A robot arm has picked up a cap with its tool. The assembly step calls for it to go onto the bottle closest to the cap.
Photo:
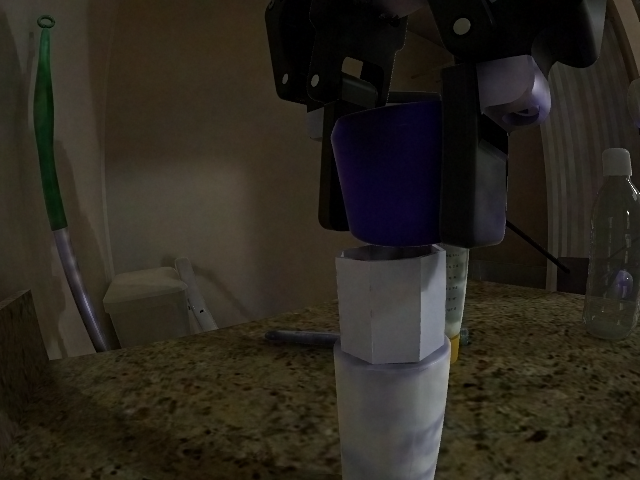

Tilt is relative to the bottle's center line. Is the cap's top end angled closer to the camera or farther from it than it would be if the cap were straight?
It's angled closer to the camera.
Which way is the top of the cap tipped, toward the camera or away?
toward
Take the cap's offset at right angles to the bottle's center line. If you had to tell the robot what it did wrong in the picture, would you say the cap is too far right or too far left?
I'd say it's too far right.
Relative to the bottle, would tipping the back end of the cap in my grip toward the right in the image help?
Yes
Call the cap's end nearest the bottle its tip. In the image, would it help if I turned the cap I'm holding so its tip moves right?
No
